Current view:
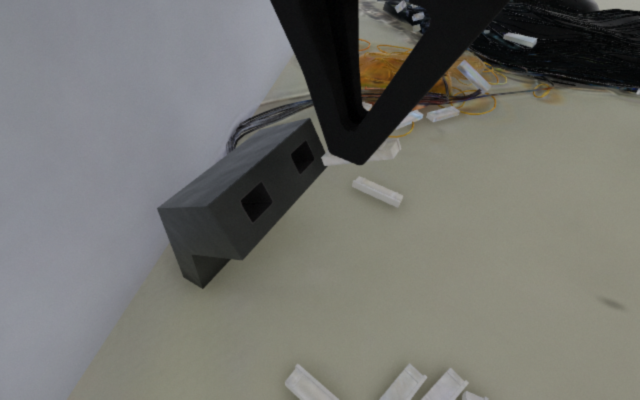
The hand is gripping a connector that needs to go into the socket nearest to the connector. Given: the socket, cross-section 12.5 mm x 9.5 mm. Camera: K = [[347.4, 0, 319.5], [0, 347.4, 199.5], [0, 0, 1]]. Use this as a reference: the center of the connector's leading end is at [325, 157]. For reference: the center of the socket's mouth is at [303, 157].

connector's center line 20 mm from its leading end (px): [368, 151]
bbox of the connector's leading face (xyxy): [320, 147, 331, 166]
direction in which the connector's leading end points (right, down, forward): [-0.81, 0.03, 0.58]
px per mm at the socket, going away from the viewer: 1.6
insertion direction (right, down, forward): [-0.78, 0.03, 0.63]
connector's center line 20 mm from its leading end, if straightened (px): [367, 151]
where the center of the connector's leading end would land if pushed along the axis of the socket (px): [308, 159]
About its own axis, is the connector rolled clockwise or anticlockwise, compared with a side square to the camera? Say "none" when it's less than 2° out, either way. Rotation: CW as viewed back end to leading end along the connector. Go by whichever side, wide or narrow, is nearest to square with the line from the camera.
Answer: anticlockwise
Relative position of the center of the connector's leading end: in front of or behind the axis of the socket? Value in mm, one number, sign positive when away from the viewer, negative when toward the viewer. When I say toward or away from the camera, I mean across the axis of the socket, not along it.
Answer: 4
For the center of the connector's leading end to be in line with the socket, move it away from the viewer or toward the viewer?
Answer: toward
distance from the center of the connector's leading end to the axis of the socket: 4 mm
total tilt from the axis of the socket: 3°
